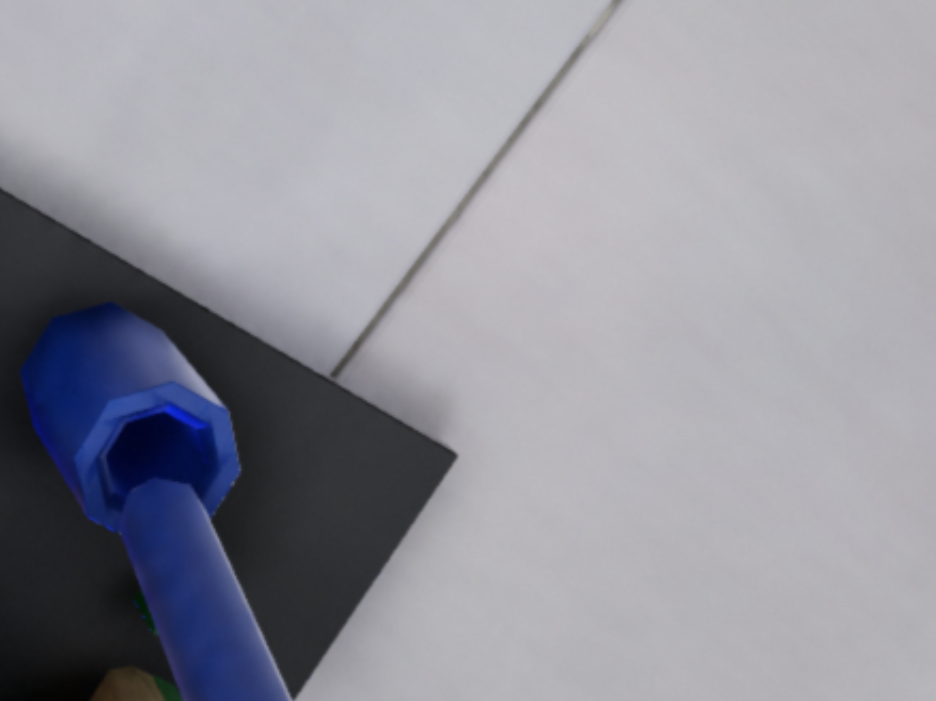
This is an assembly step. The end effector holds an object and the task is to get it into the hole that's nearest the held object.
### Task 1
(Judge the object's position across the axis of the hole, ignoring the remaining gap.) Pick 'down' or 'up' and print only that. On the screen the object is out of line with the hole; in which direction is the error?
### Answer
down
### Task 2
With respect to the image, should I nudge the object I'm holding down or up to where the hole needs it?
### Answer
up
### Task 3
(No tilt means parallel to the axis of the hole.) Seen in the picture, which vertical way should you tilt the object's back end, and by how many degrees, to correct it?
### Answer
Up, 4°
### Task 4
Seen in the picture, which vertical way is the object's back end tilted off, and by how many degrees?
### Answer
Down, 4°
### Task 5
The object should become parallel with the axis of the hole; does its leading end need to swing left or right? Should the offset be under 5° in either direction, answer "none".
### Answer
none
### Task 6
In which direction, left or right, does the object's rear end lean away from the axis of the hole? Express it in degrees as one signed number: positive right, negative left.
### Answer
-4
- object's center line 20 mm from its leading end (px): (192, 590)
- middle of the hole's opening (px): (158, 465)
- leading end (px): (157, 506)
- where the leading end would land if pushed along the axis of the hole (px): (148, 493)
